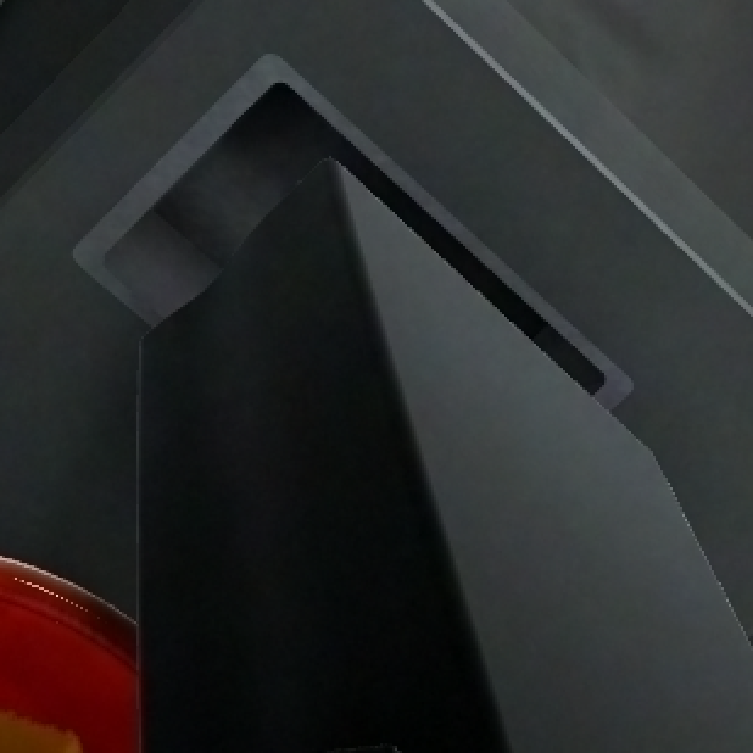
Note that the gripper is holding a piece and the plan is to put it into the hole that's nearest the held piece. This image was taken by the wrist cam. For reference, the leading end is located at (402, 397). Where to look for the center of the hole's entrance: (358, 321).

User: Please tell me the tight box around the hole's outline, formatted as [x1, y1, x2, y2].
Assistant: [95, 77, 611, 542]
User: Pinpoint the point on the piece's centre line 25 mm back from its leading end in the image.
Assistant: (434, 511)
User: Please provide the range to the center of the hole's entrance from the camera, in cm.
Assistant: 22.1 cm
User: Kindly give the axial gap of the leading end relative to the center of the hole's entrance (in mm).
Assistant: 14
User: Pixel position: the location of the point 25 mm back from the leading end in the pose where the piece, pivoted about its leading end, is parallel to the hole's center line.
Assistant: (411, 516)
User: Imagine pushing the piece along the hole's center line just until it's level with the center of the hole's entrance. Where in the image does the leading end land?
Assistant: (399, 342)
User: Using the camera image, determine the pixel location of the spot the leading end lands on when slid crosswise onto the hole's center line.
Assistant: (359, 376)
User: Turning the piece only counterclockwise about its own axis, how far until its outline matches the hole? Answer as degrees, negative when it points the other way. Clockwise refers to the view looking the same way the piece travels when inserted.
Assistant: 1
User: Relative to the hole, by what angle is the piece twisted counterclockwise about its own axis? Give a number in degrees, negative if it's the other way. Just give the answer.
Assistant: -1
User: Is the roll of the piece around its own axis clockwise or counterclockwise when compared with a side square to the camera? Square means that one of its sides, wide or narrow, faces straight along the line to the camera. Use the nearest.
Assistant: Counterclockwise
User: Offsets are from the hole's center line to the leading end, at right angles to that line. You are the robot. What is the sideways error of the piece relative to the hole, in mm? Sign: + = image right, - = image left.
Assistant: +5 mm
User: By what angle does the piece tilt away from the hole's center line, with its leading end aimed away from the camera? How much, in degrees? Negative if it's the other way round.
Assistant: 1
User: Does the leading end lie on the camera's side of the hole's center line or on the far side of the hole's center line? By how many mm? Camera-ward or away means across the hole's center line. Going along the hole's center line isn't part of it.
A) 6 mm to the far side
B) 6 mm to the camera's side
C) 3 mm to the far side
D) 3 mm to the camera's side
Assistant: C
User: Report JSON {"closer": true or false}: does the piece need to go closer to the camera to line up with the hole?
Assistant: {"closer": true}
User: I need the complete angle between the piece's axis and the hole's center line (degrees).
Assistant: 5
